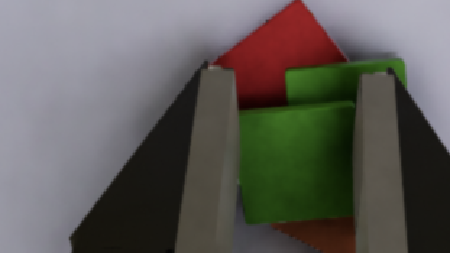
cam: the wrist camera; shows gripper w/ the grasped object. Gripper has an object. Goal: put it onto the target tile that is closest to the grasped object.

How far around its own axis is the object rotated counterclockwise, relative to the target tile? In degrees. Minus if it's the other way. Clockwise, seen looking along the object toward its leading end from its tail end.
1

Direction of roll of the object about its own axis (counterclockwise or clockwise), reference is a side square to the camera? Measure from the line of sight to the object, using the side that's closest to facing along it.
Counterclockwise

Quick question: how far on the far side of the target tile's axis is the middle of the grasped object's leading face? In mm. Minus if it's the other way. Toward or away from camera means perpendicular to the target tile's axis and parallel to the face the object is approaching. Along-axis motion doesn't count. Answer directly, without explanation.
6.1

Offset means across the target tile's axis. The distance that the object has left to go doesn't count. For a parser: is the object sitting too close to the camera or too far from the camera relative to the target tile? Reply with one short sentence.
It is too far from the camera.

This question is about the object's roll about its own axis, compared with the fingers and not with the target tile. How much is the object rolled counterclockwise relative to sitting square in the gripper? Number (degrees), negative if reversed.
7

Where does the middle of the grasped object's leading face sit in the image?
(298, 160)

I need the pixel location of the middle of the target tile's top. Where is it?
(349, 123)

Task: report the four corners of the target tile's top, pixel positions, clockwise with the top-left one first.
(283, 70), (405, 60), (412, 174), (294, 184)

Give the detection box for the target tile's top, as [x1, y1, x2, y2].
[283, 60, 412, 184]

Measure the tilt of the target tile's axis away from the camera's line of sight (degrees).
20

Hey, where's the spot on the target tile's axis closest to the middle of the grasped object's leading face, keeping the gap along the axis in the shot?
(350, 127)
